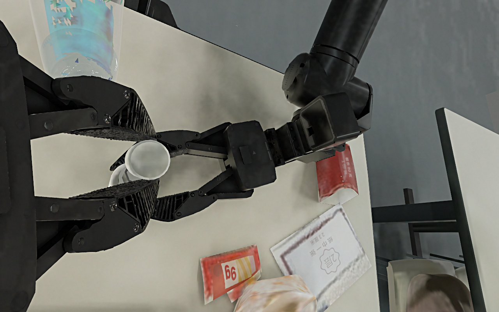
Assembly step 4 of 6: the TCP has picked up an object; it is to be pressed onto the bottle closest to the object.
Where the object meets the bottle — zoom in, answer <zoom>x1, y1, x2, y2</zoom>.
<zoom>100, 120, 200, 220</zoom>
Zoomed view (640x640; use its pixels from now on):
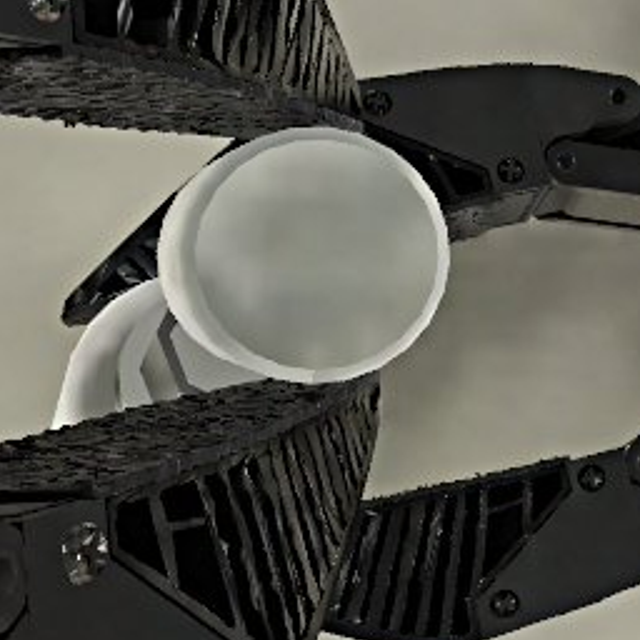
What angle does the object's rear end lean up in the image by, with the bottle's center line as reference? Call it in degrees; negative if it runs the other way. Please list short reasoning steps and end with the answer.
Leading end at (283,256)
20 mm back along its center line: (311,255)
If it were straight, that would be at (314,209)
The difference has a component of 43.6 px down in the image
At about 8.89 px/mm, that's 43.6 / 8.89 = 4.9 mm
Its rear end leans asin(4.9 / 20) = 14° that way, so its leading end points up in the image
Answer: -14
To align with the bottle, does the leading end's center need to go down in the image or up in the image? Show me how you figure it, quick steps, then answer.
Leading end at (283,256), bottle at (247,335)
Gap along the axis ≈ 30.0 mm
Pushed straight on, it lands at (246,314)
Its miss has a component of 21.2 px up in the image
Scale that way ≈ 7.37 px/mm
Offset = 21.2 / 7.37 = 2.9 mm
Answer: Down
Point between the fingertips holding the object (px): (336,253)
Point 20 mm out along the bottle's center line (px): (271,300)
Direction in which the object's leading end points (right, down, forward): [-0.50, 0.02, 0.87]
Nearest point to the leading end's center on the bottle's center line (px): (284,280)
